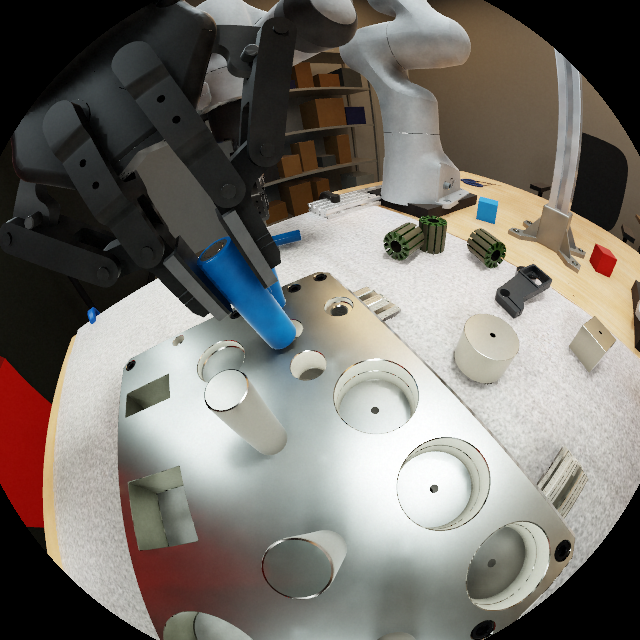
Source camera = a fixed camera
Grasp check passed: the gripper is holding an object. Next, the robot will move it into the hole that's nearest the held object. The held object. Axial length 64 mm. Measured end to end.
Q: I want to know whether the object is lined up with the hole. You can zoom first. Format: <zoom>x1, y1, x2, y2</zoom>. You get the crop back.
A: <zoom>170, 180, 380, 390</zoom>
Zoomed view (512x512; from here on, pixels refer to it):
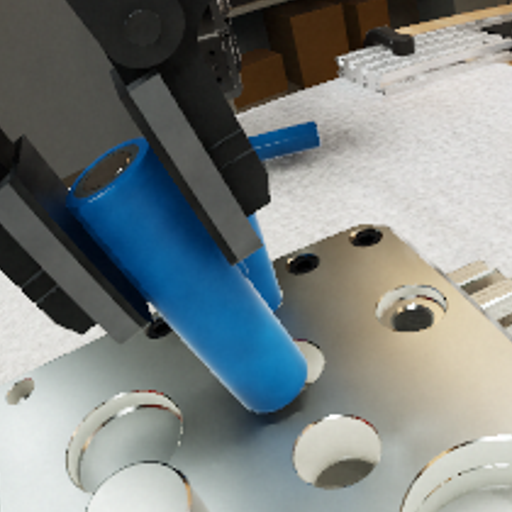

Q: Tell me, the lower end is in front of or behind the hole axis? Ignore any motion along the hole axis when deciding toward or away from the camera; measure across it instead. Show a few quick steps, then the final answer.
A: Lower end at [274, 380], hole at [285, 366]
Gap along the axis ≈ 3.3 mm
Pushed straight in, it lands at [277, 390]
Its miss has a component of 19.7 px toward the viewer
Scale that way ≈ 2.91 px/mm
Offset = 19.7 / 2.91 = 6.8 mm
Answer: in front

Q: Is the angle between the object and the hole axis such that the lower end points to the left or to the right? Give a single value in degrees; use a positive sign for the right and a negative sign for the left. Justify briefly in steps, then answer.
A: Lower end at [274, 380]
50 mm back along its center line: [148, 225]
If it were straight, that would be at [207, 193]
The difference has a component of 66.4 px to the left
At about 5.5 px/mm, that's 66.4 / 5.5 = 12.1 mm
Its top leans asin(12.1 / 50) = 14° that way, so its lower end points to the right
Answer: 14

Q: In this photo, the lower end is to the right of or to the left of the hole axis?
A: left
